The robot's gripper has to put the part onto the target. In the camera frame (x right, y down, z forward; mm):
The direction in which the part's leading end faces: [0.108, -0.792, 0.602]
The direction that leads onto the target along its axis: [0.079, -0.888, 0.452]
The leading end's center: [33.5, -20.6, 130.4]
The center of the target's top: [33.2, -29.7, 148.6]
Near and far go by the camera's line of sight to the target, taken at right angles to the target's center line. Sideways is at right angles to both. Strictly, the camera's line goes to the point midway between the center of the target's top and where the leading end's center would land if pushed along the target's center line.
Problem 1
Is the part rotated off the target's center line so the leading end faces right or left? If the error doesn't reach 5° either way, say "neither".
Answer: neither
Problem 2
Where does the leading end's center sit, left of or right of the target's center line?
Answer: right
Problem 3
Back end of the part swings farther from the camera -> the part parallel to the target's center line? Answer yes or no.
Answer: yes
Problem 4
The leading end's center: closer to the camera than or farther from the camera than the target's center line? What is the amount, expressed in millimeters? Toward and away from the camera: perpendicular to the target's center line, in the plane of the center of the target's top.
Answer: 11.4 mm closer
